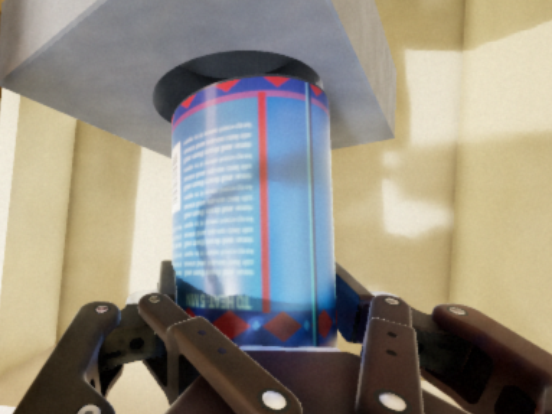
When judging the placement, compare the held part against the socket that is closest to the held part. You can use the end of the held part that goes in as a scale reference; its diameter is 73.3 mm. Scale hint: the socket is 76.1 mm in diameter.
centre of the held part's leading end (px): [246, 118]
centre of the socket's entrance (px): [233, 103]
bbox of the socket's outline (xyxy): [152, 50, 323, 136]
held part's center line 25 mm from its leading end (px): [247, 168]
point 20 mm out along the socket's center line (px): [231, 146]
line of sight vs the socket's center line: 63°
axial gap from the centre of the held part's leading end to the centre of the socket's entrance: 3 mm
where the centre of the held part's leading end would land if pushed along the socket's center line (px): [246, 113]
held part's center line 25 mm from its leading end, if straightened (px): [243, 168]
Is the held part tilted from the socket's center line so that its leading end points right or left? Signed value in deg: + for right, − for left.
-3
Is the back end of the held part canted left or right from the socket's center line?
right
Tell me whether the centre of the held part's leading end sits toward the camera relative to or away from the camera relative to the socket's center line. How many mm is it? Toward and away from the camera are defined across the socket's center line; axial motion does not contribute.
away, 10 mm
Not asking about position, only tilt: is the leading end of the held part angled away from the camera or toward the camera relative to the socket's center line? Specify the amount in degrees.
away, 1°
